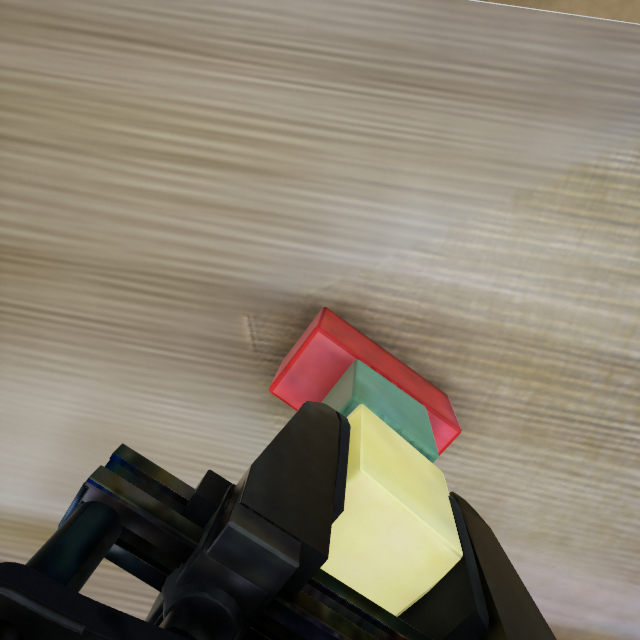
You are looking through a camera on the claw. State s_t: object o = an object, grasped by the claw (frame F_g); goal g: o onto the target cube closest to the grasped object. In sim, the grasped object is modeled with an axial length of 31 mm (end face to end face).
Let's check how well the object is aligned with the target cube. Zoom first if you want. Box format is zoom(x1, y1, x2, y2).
zoom(190, 320, 500, 630)
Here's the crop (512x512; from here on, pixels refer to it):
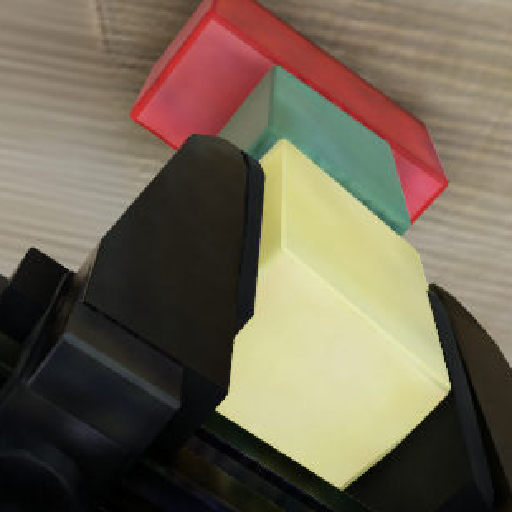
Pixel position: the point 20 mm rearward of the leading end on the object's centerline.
[289, 337]
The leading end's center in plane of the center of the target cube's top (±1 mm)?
no
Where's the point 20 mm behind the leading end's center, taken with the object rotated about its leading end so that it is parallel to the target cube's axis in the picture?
[288, 338]
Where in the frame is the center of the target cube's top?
[289, 238]
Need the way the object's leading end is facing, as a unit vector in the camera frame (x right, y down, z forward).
[0.09, -0.25, 0.96]
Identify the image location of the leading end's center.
[289, 252]
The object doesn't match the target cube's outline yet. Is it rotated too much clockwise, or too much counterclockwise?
It's rotated too much clockwise.
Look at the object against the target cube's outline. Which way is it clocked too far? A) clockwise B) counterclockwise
A
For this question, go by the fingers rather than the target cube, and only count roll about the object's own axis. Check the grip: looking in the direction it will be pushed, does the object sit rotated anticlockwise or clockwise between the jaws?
It sits rotated clockwise between the jaws.
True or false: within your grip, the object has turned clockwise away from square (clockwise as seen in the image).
True
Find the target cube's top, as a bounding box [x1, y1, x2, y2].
[167, 124, 416, 344]
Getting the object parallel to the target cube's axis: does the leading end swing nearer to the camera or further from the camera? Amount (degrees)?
0°
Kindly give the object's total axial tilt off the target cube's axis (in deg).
1
